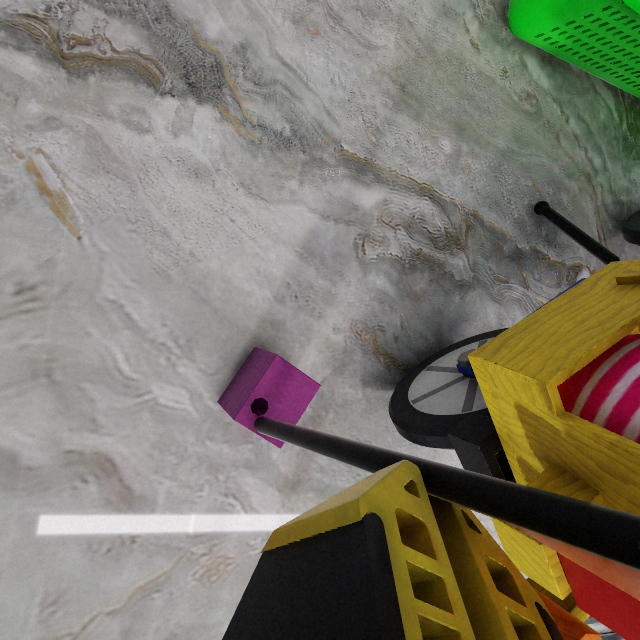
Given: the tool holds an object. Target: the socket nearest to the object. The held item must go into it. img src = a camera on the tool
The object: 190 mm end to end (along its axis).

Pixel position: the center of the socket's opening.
(259, 406)

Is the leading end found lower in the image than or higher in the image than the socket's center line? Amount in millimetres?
Lower, 8.5 mm

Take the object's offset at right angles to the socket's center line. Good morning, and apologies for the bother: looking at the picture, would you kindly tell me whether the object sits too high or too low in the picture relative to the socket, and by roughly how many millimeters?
Too low, by 8.5 mm

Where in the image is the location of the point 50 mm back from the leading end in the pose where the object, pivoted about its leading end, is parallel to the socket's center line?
(291, 452)

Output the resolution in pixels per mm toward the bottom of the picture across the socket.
1.9

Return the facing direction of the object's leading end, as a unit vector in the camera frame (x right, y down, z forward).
[-0.45, 0.09, 0.89]

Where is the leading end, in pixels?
(260, 424)

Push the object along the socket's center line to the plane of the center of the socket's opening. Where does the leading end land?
(258, 422)

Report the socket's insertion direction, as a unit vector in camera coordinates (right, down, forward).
[-0.38, -0.03, 0.92]

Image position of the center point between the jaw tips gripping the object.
(409, 466)

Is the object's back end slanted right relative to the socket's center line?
Yes

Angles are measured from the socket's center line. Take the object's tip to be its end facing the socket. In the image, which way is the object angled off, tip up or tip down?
Tip down

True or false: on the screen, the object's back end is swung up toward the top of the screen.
True

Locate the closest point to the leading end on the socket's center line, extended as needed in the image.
(261, 408)

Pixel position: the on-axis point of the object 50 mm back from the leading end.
(299, 436)

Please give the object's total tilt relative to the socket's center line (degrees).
8°

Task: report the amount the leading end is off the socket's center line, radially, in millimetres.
8.5 mm
